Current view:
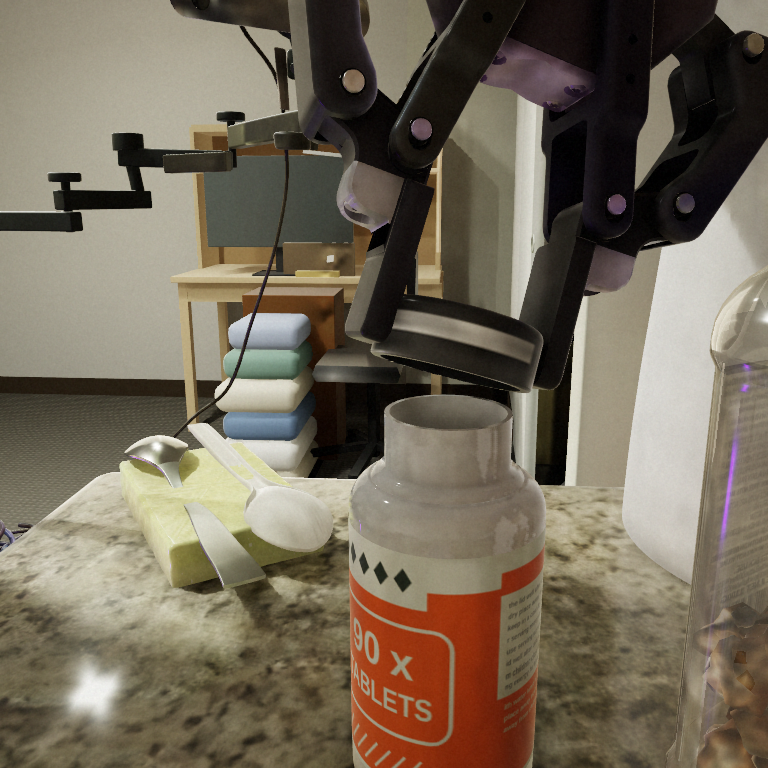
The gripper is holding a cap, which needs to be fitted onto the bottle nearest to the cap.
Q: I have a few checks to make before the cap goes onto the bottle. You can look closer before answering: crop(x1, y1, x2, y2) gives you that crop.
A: crop(350, 230, 600, 480)
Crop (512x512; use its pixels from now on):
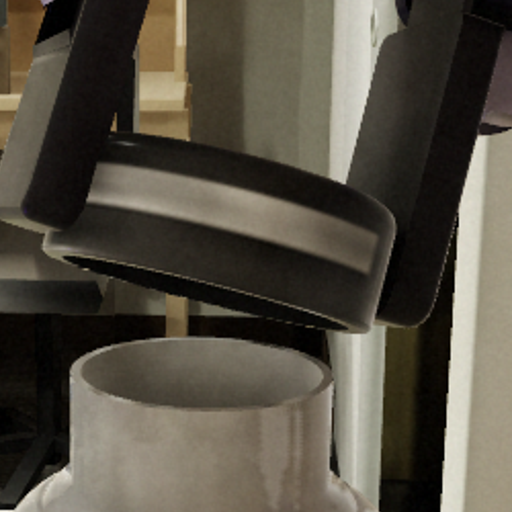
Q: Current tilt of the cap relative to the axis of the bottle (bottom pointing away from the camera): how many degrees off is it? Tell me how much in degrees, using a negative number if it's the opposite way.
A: -17
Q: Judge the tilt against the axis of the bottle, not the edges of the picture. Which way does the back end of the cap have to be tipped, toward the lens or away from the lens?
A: Toward the lens
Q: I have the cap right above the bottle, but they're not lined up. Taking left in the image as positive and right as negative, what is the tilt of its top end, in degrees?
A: -13°
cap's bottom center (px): (203, 293)
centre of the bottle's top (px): (200, 371)
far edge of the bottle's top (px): (201, 336)
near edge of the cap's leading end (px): (217, 284)
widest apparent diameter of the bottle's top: 262 px
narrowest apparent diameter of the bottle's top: 74 px
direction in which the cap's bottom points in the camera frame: [-0.25, 0.97, -0.03]
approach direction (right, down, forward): [0.00, 0.97, 0.25]
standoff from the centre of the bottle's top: 9.8 mm
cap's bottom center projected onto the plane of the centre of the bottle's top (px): (202, 372)
